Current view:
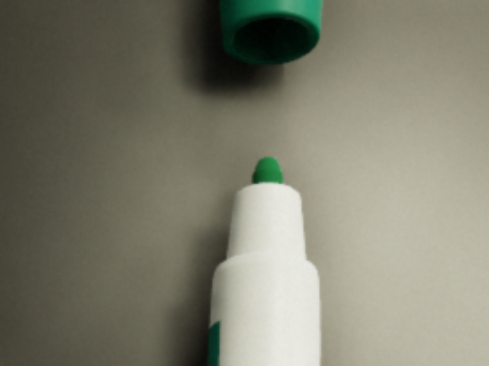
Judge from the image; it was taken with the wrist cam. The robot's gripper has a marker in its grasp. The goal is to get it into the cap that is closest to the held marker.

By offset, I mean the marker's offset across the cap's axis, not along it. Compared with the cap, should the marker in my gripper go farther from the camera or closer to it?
It should go closer to the camera.
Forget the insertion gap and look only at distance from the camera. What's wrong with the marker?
Too far from the camera.
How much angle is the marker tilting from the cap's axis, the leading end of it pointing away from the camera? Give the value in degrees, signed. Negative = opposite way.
+2.1
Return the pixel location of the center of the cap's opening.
[270, 40]
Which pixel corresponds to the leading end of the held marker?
[268, 160]
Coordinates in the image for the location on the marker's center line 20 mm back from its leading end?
[265, 268]
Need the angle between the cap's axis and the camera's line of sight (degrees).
56.9
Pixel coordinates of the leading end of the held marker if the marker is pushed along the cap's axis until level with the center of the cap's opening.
[271, 45]
